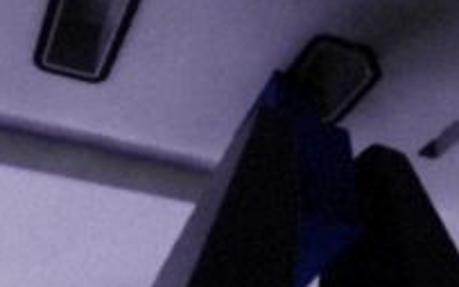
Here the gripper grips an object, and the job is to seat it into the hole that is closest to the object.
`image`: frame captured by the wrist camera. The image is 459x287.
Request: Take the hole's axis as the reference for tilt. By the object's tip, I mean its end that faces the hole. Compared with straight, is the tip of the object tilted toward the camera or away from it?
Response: The tip is tilted 8° away from the camera.
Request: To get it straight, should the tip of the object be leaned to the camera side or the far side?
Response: Lean it 8° to the camera side.
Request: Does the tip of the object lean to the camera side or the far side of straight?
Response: It leans to the far side, by 8°.
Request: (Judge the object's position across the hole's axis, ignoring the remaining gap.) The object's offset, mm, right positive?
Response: -7 mm
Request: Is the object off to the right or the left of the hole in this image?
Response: The left
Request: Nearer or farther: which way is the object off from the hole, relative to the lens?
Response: Farther
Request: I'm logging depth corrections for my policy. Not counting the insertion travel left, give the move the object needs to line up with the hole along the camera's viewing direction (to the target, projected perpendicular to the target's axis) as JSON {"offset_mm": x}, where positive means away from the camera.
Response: {"offset_mm": -3}
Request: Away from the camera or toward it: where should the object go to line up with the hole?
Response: Toward it
